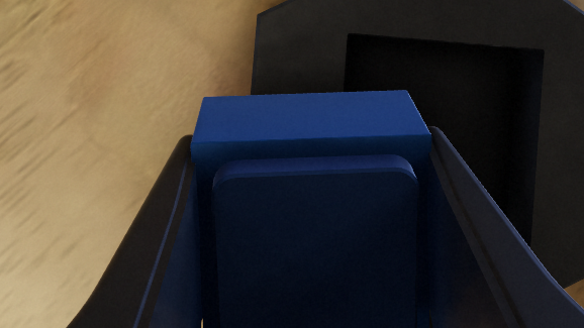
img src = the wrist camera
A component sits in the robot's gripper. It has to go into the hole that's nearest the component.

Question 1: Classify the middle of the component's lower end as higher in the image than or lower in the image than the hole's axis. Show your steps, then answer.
Leading end at (308, 187), hole at (439, 140)
Gap along the axis ≈ 13.7 mm
Pushed straight in, it lands at (304, 172)
Its miss has a component of 30.3 px down in the image
Scale that way ≈ 5.56 px/mm
Offset = 30.3 / 5.56 = 5.4 mm
=> lower
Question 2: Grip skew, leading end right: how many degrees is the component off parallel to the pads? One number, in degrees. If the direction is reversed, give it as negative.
-1
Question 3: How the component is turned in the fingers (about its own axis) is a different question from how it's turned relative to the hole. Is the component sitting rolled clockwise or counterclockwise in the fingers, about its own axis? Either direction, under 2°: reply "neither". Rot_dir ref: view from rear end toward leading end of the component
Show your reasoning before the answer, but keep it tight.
Across its leading end, its midline runs from (207, 191) to (407, 183)
Square in the fingers, that would run from (207, 191) to (407, 182)
So it's rolled about 0°
=> neither
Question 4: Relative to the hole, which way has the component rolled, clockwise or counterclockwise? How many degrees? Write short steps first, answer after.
Across its leading end, its midline runs from (207, 191) to (407, 183)
Matched to the hole, that would run from (208, 180) to (407, 193)
So it's rolled about 7° counterclockwise
=> 7° counterclockwise
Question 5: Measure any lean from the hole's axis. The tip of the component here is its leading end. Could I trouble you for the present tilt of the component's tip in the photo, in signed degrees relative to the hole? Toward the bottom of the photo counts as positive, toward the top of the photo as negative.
-14°
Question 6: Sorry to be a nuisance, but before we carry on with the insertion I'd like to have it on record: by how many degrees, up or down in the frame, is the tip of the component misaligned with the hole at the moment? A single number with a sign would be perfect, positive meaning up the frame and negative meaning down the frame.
+14°
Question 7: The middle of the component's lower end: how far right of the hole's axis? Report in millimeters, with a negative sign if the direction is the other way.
-24.6
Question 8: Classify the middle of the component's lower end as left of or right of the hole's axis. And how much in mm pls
24.6 mm left
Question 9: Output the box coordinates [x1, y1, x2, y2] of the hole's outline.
[331, 32, 546, 247]
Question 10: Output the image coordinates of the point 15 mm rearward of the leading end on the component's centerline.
(314, 232)
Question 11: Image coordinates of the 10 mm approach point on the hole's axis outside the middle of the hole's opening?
(453, 148)
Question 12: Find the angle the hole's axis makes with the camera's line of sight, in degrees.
15
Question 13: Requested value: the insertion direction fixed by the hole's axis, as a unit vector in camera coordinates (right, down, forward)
[-0.07, 0.00, 1.00]
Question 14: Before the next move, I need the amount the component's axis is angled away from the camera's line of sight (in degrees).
25
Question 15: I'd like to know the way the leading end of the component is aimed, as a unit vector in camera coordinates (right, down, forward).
[-0.06, -0.24, 0.97]
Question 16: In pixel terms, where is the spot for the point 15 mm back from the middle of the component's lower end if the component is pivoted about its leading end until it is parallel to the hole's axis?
(314, 207)
